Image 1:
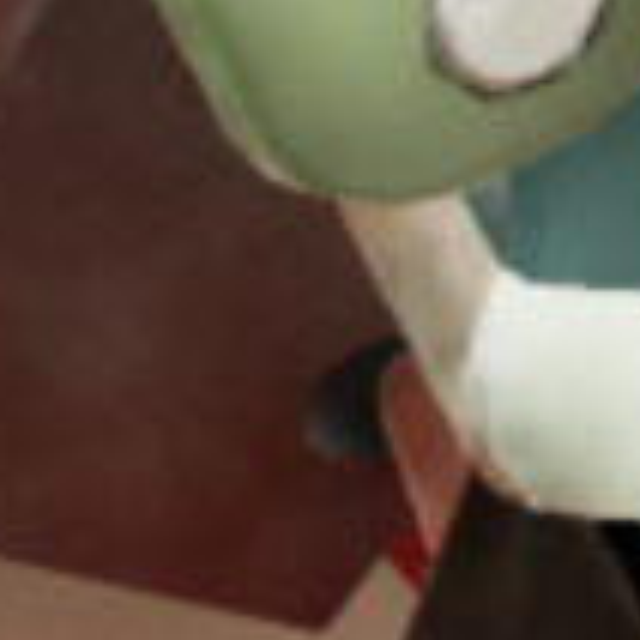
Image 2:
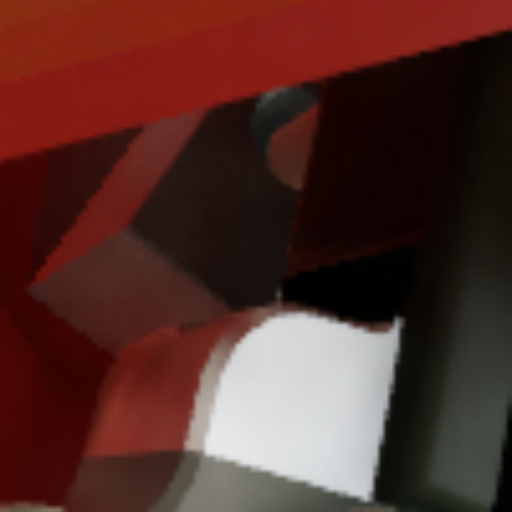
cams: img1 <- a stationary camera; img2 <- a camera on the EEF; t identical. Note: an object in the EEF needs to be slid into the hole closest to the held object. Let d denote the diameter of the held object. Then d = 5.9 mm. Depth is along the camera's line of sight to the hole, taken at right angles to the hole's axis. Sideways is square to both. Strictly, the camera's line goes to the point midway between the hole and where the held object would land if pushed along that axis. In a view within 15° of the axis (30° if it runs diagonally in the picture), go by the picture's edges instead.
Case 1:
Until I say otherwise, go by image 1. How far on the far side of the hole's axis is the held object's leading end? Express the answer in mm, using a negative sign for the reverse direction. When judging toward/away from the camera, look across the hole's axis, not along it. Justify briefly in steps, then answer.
Image 1: leading end at [428, 364], hole at [378, 400]
Image 2: leading end at [288, 162], hole at [291, 128]
Let g be the gap along the axis, d the offset away from image 1's camera, and s the offset to the right in image 1
s ≈ 3.0 mm
In image 1 it looks -0.1 mm out along the axis: 0.75 g + 0.66 d - 0.01 s = -0.1
In image 2 it looks 2.4 mm across the axis (down is positive): -1.0 d - 0.08 s = 2.4
Solving: g = 2.2 mm, d = -2.6 mm
Final answer: -2.6
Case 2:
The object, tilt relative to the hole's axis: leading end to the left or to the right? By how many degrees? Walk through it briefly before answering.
Leading end at [428, 364]
10 mm back along its center line: [489, 522]
If it were straight, that would be at [524, 500]
The difference has a component of 40.5 px to the left
At about 21.71 px/mm, that's 40.5 / 21.71 = 1.9 mm
Its back end leans asin(1.9 / 10) = 11° that way, so its leading end points to the right
Final answer: 11 degrees right
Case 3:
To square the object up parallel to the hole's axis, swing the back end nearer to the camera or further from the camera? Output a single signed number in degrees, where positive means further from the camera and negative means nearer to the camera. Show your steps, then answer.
If it were straight, the object would be seen about 49° from end-on
It's seen about 50° from end-on
Its back end leans 50 - 49 = 1° further from the camera, so its leading end points nearer to the camera
Final answer: -1
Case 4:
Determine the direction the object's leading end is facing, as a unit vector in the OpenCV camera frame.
[-0.33, -0.81, 0.49]
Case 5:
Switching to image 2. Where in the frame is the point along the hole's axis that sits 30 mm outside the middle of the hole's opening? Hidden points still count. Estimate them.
[453, 28]
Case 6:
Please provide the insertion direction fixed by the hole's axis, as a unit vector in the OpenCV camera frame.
[-0.42, 0.23, 0.88]
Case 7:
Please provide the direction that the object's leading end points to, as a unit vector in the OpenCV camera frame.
[-0.55, 0.31, 0.77]
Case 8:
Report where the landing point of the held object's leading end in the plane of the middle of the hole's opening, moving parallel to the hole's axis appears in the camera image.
[278, 167]
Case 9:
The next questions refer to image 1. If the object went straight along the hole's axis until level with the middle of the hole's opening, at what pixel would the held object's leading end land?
[408, 335]
